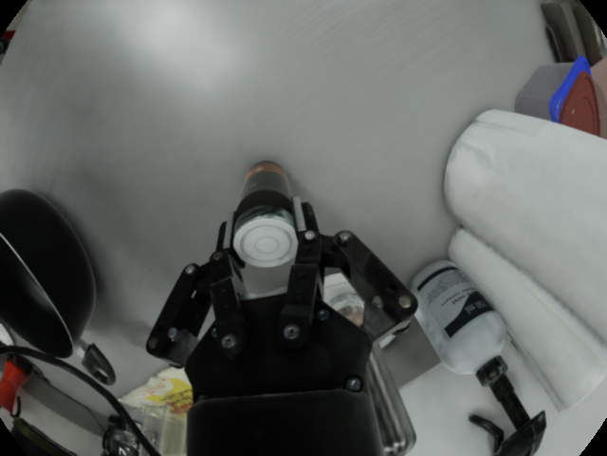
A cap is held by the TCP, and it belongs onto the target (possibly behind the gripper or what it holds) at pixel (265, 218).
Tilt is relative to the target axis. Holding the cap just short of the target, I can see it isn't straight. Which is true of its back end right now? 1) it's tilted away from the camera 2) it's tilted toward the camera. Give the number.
1

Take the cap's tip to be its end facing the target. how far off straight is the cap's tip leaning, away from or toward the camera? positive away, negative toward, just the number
-13°

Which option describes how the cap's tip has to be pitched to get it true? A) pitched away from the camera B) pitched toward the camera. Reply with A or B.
A

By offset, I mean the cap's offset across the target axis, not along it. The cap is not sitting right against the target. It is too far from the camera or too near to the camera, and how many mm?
Too far from the camera, by 5 mm.
